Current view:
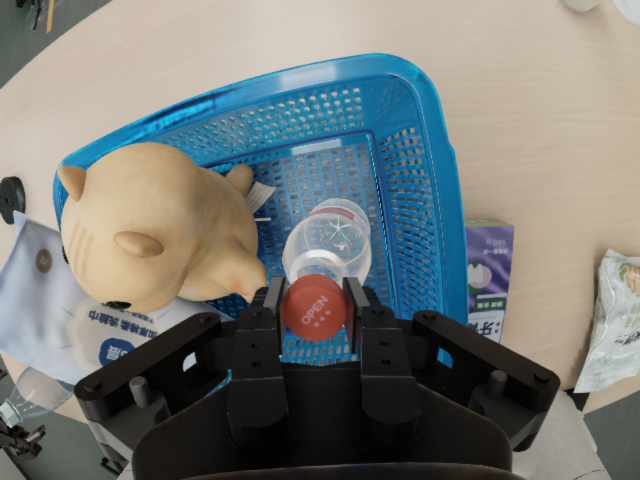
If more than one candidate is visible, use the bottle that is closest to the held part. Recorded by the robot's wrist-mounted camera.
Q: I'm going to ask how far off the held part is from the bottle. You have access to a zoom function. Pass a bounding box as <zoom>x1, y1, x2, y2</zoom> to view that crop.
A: <zoom>260, 230, 390, 360</zoom>
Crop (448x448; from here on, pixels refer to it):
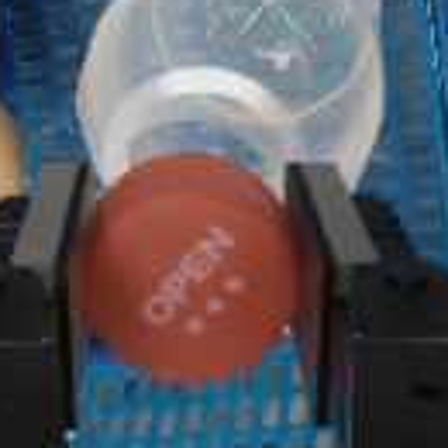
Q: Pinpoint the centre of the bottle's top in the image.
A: (203, 168)
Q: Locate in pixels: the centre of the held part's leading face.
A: (189, 248)
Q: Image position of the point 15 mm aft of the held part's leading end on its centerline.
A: (191, 292)
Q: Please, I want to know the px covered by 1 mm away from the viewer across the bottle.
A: 6.0
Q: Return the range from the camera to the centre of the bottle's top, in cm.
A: 17.2 cm
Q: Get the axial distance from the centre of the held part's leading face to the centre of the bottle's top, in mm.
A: 18.2 mm
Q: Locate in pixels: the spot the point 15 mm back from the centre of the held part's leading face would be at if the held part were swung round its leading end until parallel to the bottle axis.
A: (172, 295)
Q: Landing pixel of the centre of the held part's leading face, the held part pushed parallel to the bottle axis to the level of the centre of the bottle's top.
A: (206, 201)
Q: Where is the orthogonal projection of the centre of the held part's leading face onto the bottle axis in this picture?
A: (186, 212)
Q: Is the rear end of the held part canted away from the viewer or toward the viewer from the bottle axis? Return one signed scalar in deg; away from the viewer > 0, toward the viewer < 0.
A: -5
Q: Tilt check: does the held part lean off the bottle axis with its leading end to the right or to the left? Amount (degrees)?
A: left, 8°
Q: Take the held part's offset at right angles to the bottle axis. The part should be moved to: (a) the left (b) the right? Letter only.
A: a
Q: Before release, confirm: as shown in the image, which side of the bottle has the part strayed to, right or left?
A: Right
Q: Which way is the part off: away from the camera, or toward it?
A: away
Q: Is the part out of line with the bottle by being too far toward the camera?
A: No
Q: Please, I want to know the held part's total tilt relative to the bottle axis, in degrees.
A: 9°
